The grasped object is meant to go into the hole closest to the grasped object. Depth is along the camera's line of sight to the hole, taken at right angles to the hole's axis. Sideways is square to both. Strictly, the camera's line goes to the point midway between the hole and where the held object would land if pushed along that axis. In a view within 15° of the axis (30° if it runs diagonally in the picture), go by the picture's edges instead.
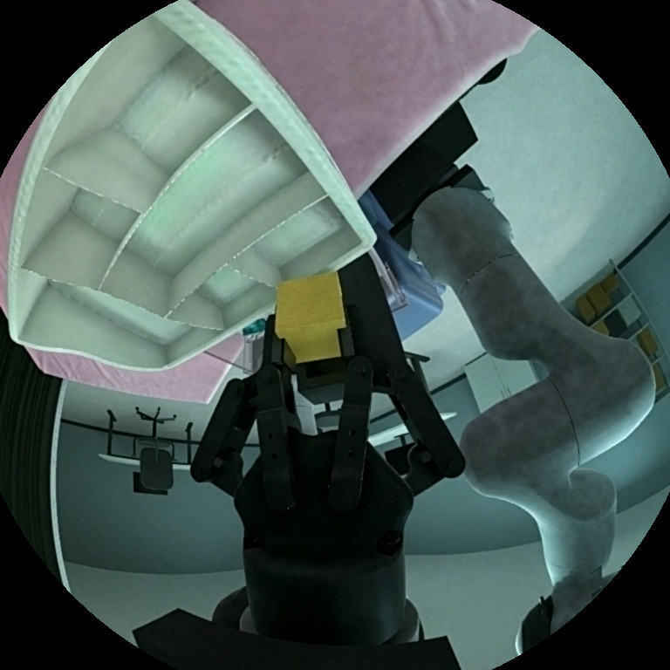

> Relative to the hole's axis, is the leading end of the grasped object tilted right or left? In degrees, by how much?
Left, 5°
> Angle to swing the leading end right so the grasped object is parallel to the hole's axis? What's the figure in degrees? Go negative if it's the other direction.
5
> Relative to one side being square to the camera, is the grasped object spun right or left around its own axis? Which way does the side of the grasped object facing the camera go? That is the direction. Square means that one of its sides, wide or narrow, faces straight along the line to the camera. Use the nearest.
Left
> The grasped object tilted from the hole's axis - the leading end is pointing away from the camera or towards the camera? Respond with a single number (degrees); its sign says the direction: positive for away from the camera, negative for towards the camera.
-2
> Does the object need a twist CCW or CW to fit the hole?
It needs a 2° twist CCW.
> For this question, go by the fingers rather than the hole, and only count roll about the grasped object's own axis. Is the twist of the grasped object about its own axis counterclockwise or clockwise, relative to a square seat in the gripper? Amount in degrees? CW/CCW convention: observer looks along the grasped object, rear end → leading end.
Counterclockwise, 4°
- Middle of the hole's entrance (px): [329, 349]
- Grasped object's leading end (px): [320, 335]
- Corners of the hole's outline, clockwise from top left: [302, 333], [349, 321], [359, 366], [306, 378]
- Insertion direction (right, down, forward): [0.22, 0.48, 0.85]
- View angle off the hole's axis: 30°
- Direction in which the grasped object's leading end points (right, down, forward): [0.15, 0.54, 0.83]
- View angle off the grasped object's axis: 35°
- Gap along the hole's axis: 20.0 mm
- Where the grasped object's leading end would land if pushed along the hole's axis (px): [328, 348]
